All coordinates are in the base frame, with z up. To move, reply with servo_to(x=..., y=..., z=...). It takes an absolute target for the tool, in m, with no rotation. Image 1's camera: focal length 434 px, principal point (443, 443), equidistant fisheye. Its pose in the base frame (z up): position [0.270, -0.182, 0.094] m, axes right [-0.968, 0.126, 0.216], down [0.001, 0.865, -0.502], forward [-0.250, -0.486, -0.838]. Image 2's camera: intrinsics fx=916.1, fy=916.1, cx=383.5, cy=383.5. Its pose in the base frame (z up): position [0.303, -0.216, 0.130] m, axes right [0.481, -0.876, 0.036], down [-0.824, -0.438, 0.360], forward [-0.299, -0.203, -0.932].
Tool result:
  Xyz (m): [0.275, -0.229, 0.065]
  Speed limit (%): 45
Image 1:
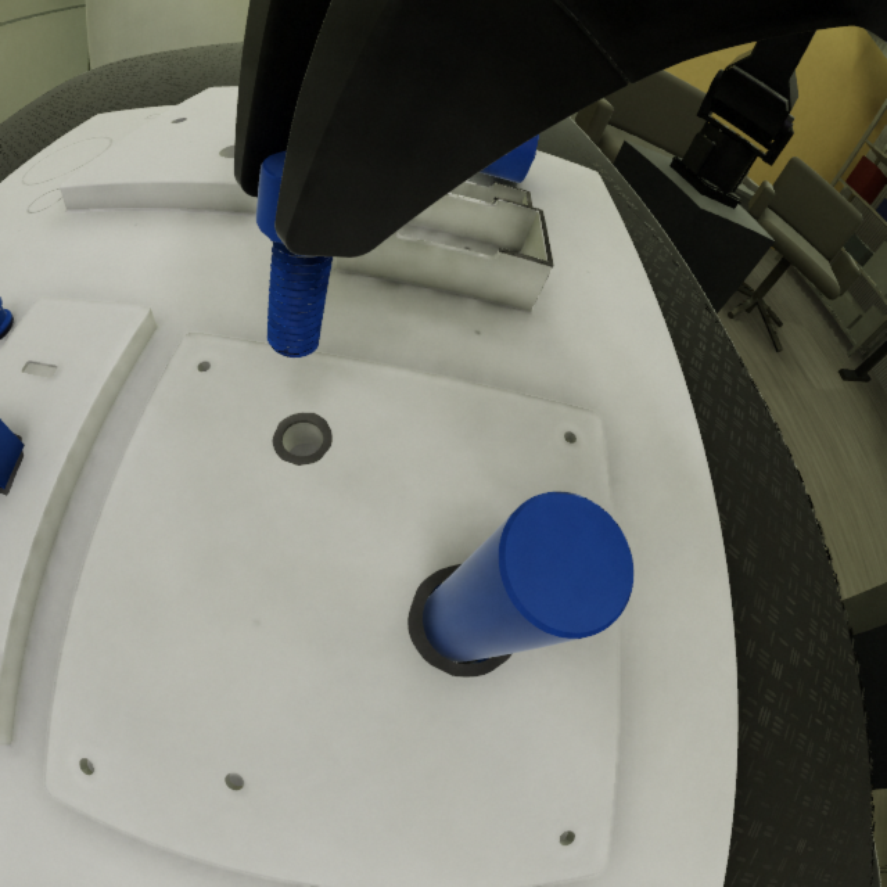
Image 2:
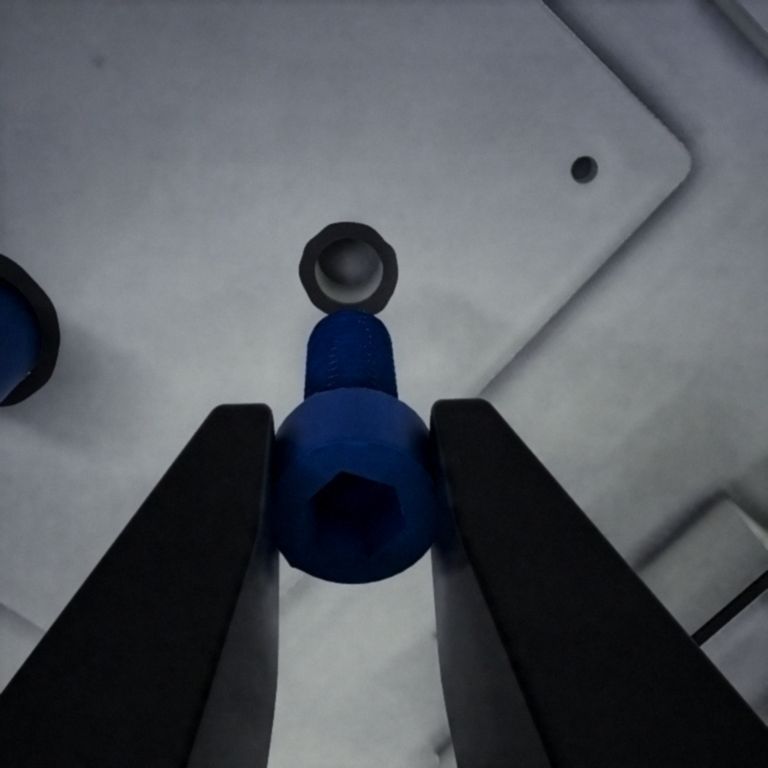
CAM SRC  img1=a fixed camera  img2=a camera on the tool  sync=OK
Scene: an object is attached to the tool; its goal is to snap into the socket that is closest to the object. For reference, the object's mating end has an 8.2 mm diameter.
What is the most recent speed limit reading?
45%

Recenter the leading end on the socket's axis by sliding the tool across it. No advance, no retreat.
servo_to(x=0.275, y=-0.229, z=0.065)

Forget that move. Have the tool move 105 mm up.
servo_to(x=0.275, y=-0.229, z=0.170)
